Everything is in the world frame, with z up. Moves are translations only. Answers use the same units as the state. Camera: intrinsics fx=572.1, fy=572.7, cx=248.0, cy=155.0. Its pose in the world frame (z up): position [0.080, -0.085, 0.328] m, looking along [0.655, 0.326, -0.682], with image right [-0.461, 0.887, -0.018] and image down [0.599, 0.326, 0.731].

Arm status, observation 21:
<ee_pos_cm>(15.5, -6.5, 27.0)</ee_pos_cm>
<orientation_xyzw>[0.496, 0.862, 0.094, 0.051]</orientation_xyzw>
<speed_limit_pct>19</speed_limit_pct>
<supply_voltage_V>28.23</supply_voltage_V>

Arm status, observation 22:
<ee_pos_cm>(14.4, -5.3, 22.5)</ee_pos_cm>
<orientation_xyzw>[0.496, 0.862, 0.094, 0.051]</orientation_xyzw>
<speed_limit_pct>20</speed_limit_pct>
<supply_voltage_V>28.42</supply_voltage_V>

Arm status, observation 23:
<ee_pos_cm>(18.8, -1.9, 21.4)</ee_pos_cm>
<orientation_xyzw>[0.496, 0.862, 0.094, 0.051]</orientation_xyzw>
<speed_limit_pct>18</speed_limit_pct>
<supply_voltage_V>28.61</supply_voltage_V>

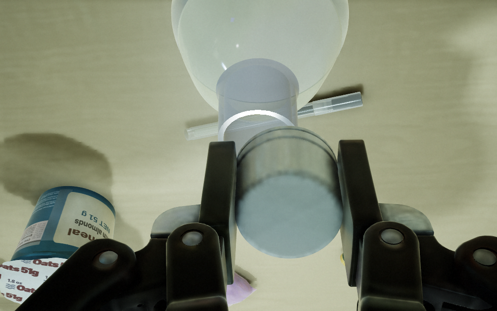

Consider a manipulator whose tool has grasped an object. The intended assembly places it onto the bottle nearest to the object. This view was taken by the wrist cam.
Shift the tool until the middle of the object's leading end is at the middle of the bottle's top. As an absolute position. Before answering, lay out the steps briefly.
Now at (18.8, -1.9, 21.4)
Move by (-0.2, -1.0, -0.7)
x: 18.8 - 0.2 = 18.6
y: -1.9 - 1.0 = -2.9
z: 21.4 - 0.7 = 20.7
Answer: (18.6, -2.9, 20.7)
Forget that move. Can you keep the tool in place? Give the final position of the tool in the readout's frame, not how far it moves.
(18.8, -1.9, 21.4)
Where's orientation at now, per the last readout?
[0.496, 0.862, 0.094, 0.051]
